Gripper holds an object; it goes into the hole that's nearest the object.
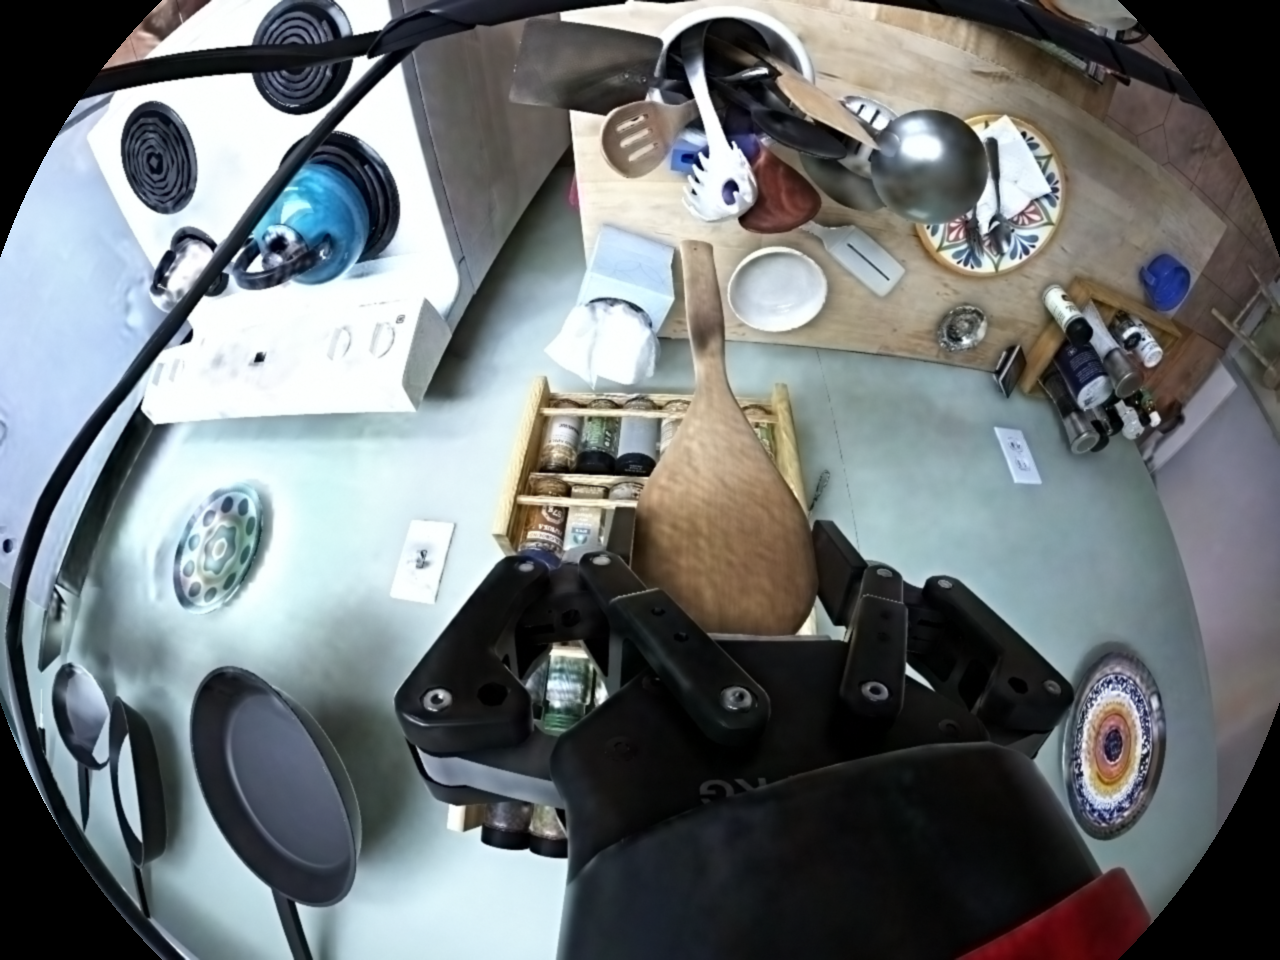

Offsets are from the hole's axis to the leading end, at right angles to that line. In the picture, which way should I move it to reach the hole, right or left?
right
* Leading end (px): (695, 244)
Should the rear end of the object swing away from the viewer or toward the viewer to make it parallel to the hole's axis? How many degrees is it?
Away, 8.3°
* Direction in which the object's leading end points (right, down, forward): [0.06, -0.75, 0.65]
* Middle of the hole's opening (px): (694, 159)
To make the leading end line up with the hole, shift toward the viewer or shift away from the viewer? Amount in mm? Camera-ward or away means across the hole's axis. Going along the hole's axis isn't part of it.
Toward, 2.0 mm
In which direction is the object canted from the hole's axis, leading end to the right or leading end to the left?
Left
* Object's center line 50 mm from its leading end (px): (698, 267)
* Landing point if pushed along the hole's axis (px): (691, 161)
